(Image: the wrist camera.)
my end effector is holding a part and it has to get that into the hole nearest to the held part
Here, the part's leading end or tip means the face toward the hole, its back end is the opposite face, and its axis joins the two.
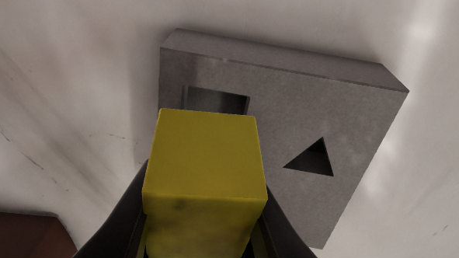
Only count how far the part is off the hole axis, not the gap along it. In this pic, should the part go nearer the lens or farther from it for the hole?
Farther

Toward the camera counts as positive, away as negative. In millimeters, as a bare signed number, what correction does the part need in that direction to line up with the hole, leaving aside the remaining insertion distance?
-13.1

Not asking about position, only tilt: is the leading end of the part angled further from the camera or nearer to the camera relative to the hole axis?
nearer

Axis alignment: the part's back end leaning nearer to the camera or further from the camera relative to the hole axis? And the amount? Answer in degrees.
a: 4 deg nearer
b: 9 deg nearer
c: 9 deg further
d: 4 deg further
c

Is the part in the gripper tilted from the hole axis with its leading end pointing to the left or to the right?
left

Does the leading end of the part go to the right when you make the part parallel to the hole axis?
yes
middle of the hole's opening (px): (208, 142)
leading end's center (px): (200, 167)
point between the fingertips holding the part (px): (200, 175)
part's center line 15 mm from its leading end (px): (198, 204)
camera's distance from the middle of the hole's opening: 14.1 cm
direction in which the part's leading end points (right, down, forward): [-0.02, -0.65, 0.76]
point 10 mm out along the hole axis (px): (205, 155)
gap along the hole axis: 31.4 mm
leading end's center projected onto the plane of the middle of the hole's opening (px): (211, 120)
